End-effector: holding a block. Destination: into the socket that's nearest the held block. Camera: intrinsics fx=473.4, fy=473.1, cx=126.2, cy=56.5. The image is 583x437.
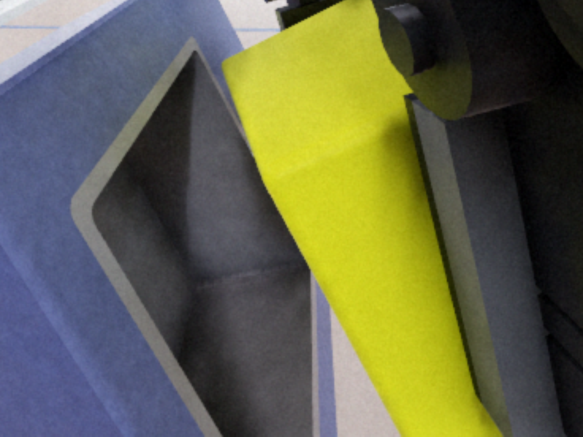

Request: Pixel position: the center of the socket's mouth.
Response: (239, 248)

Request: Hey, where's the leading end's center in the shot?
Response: (305, 237)

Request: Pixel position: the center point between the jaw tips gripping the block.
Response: (451, 224)

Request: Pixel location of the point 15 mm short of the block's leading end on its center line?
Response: (401, 198)

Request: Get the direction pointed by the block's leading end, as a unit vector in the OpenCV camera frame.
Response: [-0.87, 0.46, 0.20]

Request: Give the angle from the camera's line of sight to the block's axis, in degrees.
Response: 88 degrees

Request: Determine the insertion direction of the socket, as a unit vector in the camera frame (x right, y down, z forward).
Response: [-0.81, 0.38, 0.45]

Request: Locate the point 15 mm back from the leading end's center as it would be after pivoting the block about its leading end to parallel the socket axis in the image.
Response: (410, 215)

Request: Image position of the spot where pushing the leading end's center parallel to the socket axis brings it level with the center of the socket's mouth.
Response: (240, 251)

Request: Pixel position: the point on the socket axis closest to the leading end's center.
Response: (304, 234)

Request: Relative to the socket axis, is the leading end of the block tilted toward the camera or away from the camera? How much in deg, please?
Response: toward, 12 degrees

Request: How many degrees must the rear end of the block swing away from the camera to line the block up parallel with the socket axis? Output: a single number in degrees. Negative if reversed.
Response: -12

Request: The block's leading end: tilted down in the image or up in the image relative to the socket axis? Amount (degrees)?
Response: down, 9 degrees

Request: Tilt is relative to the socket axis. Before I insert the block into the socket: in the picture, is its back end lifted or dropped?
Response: Lifted
